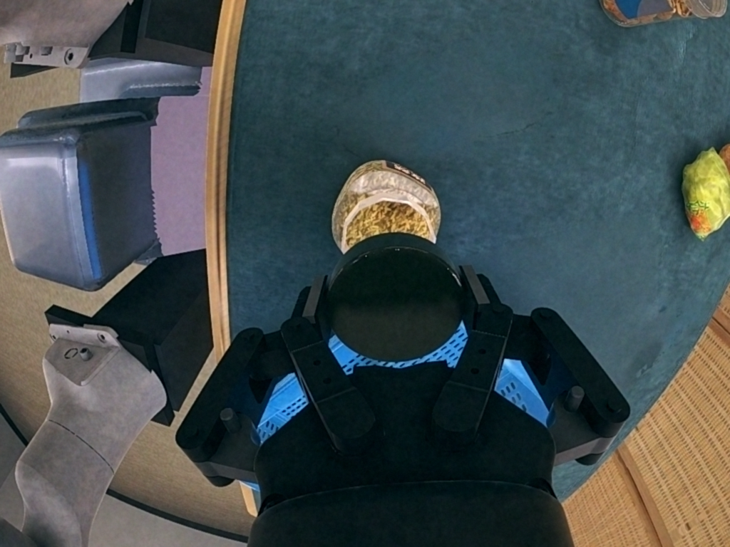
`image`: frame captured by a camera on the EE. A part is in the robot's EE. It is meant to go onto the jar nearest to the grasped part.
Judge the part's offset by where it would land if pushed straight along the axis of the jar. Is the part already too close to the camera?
No
